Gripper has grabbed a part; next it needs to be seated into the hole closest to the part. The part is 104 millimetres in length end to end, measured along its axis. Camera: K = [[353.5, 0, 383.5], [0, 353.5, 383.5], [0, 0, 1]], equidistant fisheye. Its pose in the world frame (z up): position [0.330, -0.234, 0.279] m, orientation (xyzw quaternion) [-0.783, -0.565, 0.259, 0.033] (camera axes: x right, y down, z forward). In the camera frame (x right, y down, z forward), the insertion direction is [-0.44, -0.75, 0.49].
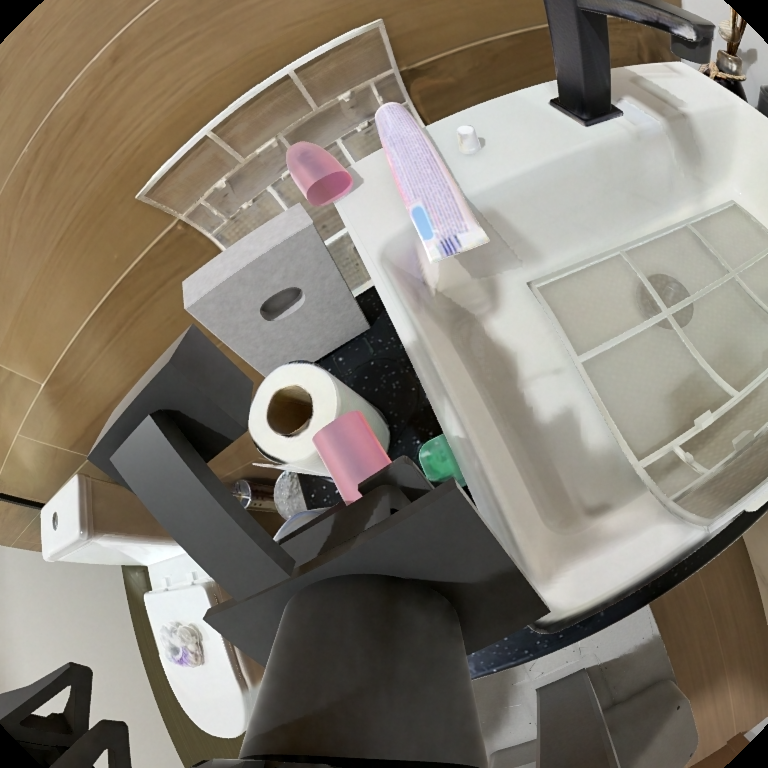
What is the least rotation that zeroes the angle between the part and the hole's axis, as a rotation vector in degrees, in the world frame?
[0, -2, -3]
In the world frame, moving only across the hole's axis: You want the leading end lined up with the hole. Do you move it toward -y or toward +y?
-y
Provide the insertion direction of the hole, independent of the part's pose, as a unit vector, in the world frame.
[-0.97, -0.25, 0.00]
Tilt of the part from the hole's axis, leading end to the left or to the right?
left
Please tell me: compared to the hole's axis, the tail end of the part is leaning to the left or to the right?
right
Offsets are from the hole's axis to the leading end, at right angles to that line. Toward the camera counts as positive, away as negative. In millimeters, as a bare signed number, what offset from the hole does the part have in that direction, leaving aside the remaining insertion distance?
5
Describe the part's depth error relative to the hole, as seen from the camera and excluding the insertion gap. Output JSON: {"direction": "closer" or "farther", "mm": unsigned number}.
{"direction": "closer", "mm": 5}
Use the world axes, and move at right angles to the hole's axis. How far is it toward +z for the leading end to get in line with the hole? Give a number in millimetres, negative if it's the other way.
-5
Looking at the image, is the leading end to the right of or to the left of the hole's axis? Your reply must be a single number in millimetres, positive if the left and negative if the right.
0
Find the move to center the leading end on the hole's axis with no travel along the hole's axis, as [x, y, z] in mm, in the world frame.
[0.4, -1.5, -4.6]
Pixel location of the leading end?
(337, 428)
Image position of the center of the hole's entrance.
(282, 304)
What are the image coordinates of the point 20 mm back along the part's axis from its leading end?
(352, 455)
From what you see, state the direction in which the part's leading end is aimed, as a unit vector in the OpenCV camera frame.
[-0.50, -0.73, 0.47]
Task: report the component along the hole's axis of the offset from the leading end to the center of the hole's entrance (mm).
124 mm
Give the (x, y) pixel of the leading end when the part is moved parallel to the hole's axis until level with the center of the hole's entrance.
(280, 300)
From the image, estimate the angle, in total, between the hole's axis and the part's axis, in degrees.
4 deg
